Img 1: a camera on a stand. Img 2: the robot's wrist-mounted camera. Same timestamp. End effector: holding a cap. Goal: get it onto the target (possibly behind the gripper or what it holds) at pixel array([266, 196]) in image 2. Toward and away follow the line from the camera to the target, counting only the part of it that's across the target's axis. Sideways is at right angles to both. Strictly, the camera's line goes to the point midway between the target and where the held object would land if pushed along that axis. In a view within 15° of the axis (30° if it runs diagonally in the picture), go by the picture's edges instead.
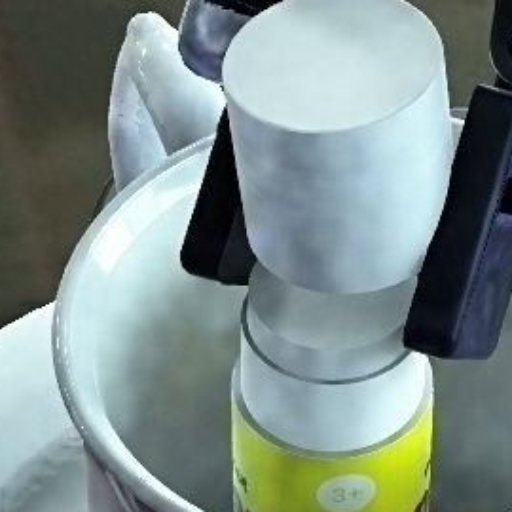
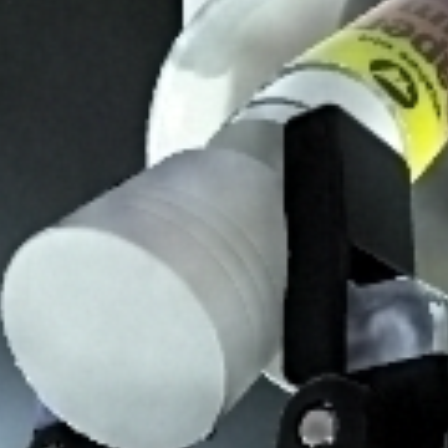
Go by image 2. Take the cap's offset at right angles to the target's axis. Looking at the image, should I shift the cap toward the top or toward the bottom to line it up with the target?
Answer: Shift it toward the top of the image.
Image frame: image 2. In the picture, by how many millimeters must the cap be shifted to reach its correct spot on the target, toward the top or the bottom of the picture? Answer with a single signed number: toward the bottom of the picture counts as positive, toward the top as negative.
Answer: -1.8 mm
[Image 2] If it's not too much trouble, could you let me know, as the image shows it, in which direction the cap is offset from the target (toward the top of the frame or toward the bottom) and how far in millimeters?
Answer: Toward the bottom of the frame, 1.8 mm
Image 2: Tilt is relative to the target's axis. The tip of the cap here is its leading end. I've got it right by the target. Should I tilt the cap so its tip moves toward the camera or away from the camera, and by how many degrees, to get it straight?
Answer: Tip toward the camera, 6.3°
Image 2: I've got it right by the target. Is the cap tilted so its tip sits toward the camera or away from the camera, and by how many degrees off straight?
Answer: Tip away from the camera, 6.3°
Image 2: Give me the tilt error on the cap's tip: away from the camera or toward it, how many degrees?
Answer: Away from the camera, 6.3°
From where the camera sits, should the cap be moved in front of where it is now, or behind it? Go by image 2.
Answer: in front
